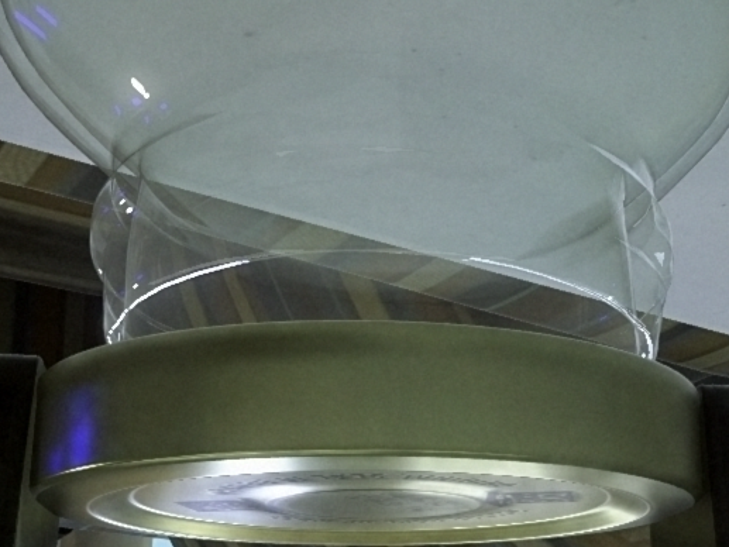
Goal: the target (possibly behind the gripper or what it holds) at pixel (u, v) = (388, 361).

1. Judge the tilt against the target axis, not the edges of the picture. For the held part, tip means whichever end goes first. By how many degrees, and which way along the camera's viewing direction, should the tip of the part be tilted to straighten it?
5.5° away from the camera
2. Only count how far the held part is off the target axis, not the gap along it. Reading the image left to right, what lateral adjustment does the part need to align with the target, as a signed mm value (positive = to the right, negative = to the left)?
+0.9 mm
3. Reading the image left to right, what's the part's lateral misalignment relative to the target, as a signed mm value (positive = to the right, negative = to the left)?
-0.9 mm
